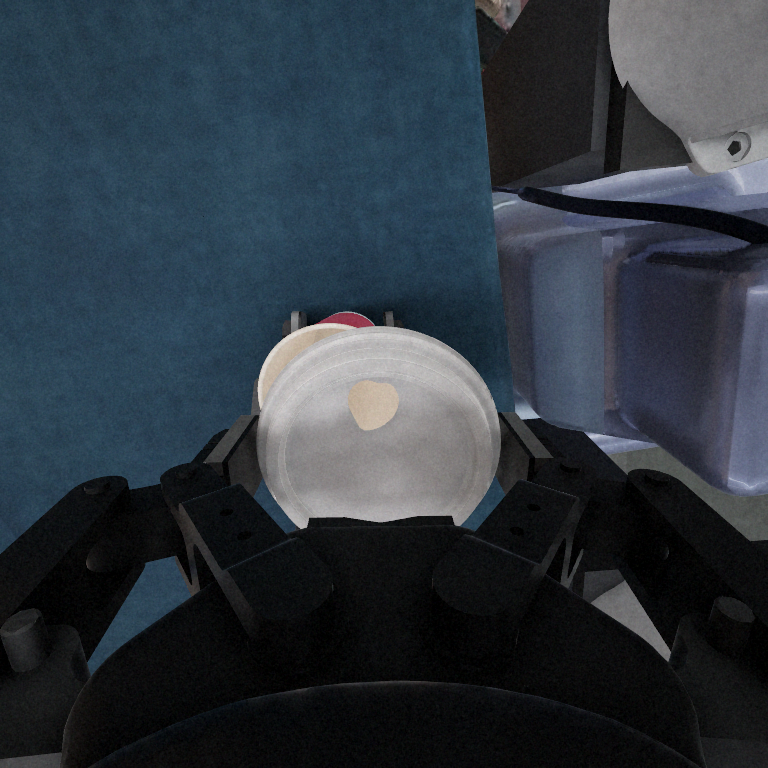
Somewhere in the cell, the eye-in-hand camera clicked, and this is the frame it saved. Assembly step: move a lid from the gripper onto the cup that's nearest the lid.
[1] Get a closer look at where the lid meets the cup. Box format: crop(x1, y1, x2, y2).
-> crop(180, 210, 570, 600)
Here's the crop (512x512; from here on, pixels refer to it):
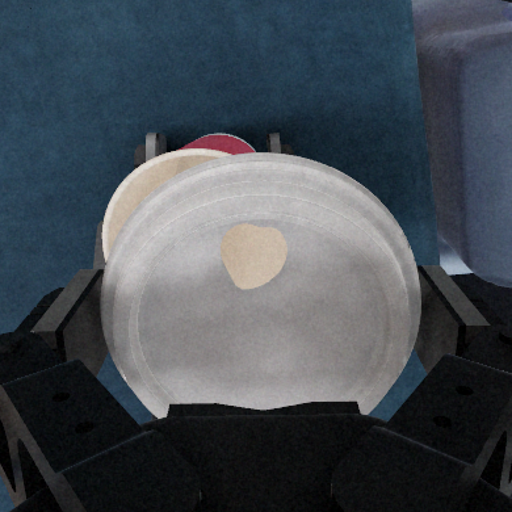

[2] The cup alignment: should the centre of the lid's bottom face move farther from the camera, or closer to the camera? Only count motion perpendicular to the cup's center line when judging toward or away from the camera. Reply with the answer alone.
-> Farther

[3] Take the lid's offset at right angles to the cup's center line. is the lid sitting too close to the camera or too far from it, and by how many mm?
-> too close to the camera, 17.3 mm

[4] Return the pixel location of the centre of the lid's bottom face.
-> [261, 307]

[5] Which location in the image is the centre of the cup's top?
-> [200, 246]

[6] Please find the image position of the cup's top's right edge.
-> [297, 262]

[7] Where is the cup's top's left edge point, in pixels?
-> [100, 230]

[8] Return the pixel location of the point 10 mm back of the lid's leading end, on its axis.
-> [261, 327]

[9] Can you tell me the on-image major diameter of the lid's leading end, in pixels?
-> 316

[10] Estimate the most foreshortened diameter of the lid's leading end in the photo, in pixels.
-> 280

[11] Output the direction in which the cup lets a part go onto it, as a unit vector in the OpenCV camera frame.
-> [-0.01, -0.34, 0.94]

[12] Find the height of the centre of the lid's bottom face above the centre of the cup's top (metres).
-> 0.0763

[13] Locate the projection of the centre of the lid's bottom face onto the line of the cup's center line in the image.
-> [169, 351]

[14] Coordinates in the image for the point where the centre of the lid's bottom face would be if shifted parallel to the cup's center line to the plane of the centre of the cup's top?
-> [262, 215]

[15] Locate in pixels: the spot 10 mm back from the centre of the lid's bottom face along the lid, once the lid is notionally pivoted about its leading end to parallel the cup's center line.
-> [261, 327]

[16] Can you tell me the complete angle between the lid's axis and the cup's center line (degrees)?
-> 1
